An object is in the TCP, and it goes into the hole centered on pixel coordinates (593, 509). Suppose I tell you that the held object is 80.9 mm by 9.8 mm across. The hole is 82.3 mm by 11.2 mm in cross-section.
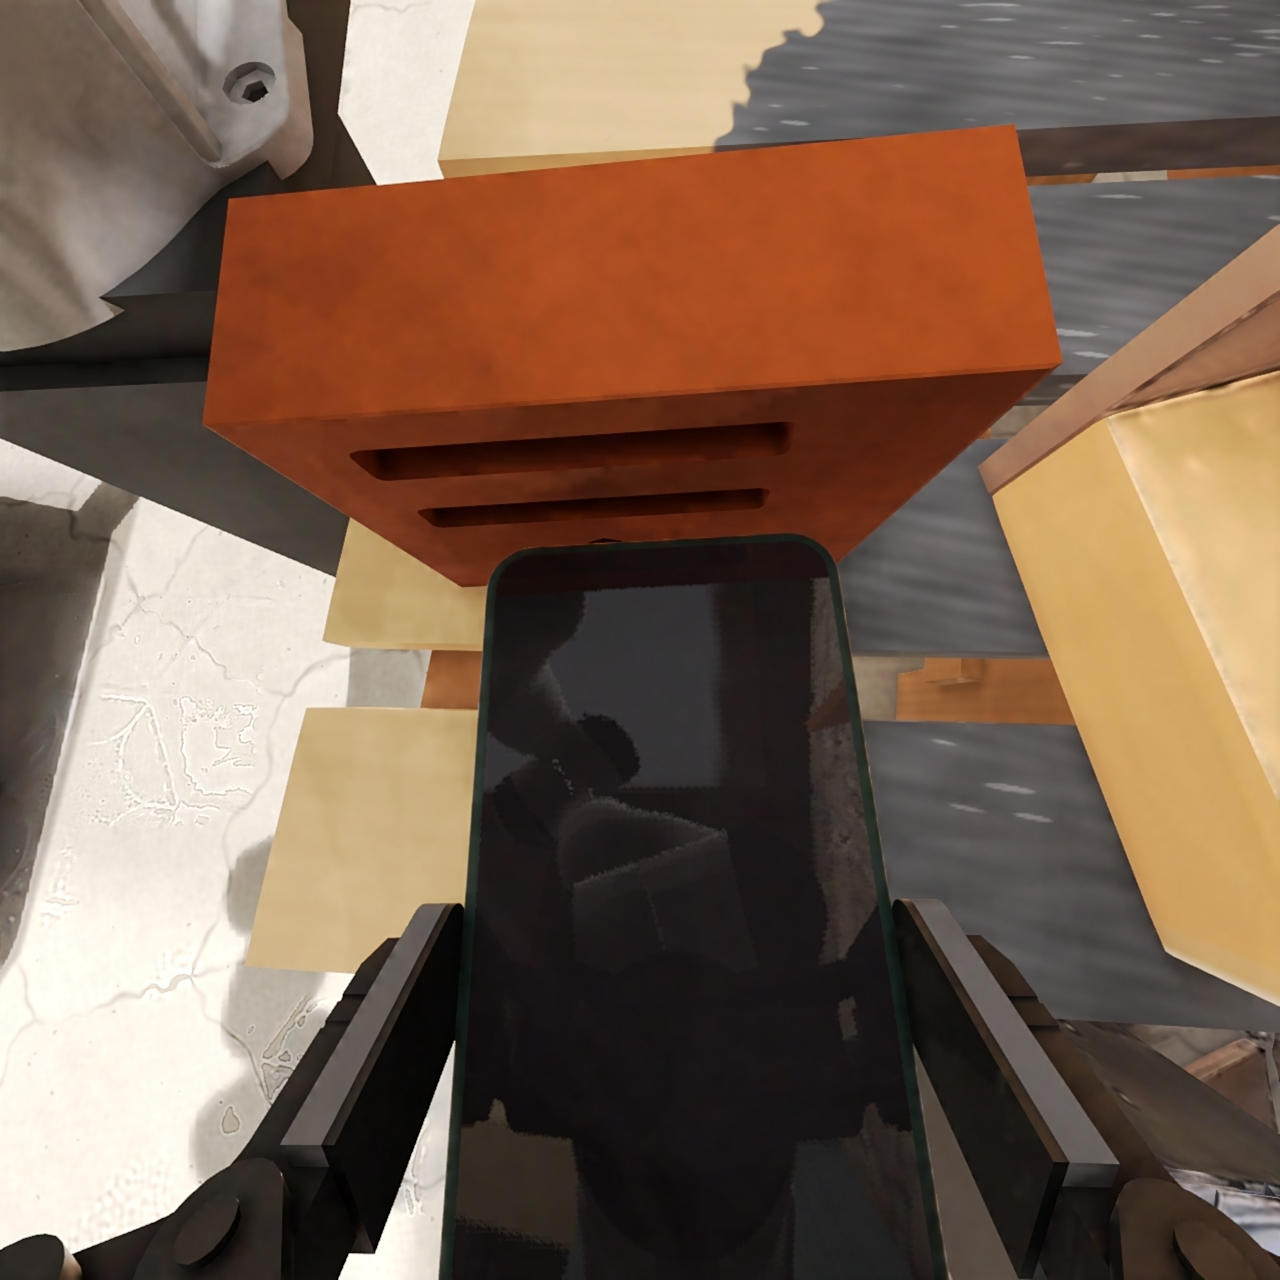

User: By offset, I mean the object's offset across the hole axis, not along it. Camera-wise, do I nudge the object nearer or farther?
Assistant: nearer

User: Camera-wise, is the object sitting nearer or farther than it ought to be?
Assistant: farther

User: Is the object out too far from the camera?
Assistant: Yes

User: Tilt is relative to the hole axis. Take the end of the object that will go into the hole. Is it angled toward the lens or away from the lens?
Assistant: Away from the lens

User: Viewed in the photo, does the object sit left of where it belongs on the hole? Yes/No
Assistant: No

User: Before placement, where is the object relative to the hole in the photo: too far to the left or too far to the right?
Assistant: It's too far to the right.

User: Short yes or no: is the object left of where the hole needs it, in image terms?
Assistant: No
